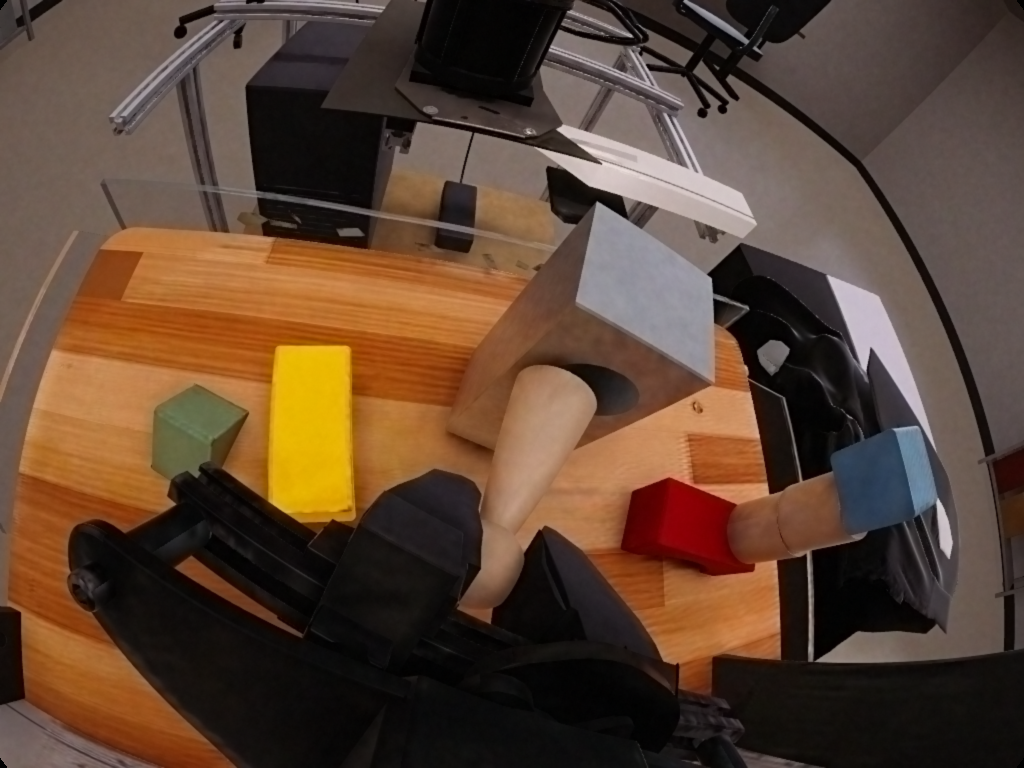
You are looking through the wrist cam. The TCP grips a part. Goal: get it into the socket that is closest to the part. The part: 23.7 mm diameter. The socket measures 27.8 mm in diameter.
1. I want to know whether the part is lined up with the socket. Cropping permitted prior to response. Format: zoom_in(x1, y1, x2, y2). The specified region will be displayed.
zoom_in(320, 230, 770, 680)
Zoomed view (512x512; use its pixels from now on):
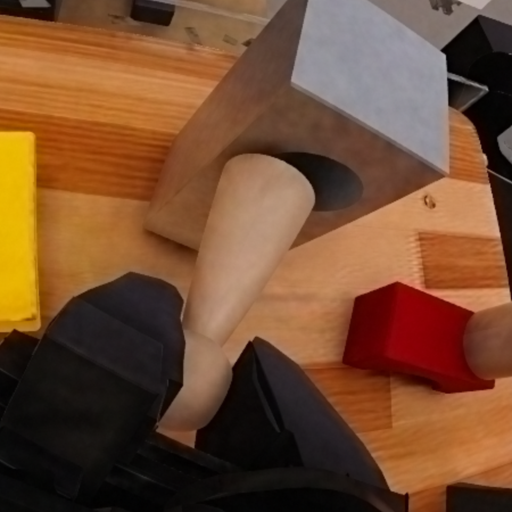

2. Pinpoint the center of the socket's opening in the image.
(307, 184)

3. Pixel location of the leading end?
(268, 188)

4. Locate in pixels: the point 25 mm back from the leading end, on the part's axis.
(230, 273)

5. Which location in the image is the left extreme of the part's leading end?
(222, 172)

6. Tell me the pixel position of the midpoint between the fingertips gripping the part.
(189, 357)

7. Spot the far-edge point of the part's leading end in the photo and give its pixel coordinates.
(263, 214)

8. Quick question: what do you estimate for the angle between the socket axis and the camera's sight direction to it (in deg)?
59.9

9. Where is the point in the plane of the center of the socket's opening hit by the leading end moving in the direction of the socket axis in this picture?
(271, 174)

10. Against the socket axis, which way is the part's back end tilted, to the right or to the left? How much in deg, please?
7.9° left

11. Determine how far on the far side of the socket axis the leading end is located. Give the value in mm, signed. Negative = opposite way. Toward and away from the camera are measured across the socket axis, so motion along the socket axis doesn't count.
-1.1

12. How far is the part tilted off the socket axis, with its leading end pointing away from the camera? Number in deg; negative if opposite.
8.0
